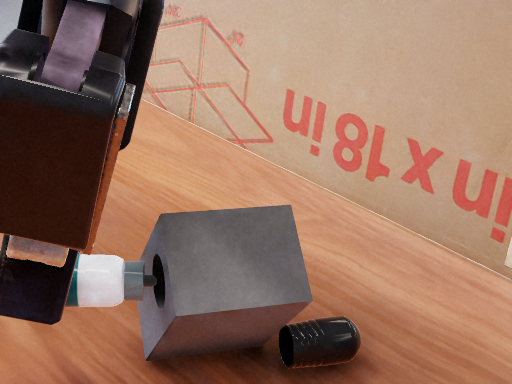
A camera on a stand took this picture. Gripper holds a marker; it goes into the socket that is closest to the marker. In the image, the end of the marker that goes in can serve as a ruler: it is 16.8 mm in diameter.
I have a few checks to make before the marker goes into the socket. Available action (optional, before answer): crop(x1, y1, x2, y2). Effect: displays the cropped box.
crop(50, 190, 210, 350)
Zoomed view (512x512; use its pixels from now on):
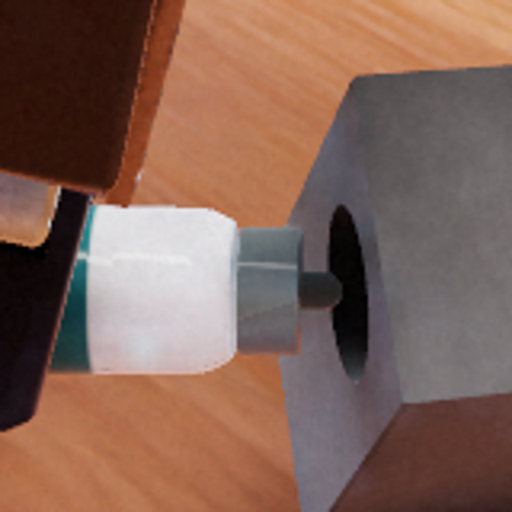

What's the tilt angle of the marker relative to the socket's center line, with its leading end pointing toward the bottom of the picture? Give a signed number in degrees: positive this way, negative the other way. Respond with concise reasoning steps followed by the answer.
Leading end at (342, 291)
20 mm back along its center line: (141, 290)
If it were straight, that would be at (142, 310)
The difference has a component of 20.7 px toward the top of the picture
At about 10.12 px/mm, that's 20.7 / 10.12 = 2.0 mm
Its rear end leans asin(2.0 / 20) = 6° that way, so its leading end points toward the bottom of the picture
=> 6

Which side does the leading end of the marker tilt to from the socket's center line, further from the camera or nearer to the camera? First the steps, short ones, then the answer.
If it were straight, the marker would be seen about 78° from end-on
It's seen about 92° from end-on
Its rear end leans 92 - 78 = 14° further from the camera, so its leading end points nearer to the camera
=> nearer
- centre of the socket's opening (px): (347, 293)
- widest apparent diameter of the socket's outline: 178 px
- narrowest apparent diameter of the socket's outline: 38 px
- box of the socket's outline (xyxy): [327, 204, 368, 382]
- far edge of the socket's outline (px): (329, 294)
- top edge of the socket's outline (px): (339, 204)
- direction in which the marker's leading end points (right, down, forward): [1.00, 0.01, 0.08]
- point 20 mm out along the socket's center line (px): (151, 312)
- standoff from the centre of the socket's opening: 1.4 mm
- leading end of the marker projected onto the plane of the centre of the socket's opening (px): (355, 289)
